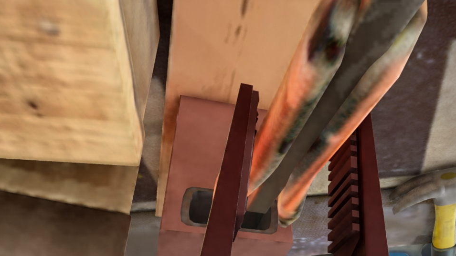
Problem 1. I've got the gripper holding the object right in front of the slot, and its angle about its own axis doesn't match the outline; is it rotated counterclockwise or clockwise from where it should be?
It's rotated 2° clockwise from where it should be.
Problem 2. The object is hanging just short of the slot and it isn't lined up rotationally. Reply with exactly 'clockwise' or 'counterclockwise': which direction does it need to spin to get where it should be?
counterclockwise
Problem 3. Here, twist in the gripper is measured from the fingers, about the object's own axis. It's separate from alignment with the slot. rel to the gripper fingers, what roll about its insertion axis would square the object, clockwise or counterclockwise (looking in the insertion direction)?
clockwise
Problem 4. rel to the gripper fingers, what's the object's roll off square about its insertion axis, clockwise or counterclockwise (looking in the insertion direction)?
counterclockwise
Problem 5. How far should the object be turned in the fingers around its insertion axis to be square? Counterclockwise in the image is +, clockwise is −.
-2°
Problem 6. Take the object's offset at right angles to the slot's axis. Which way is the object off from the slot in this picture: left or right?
right
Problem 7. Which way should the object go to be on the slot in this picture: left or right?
left
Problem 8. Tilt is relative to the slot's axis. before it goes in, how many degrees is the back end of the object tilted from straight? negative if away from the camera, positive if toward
+14°
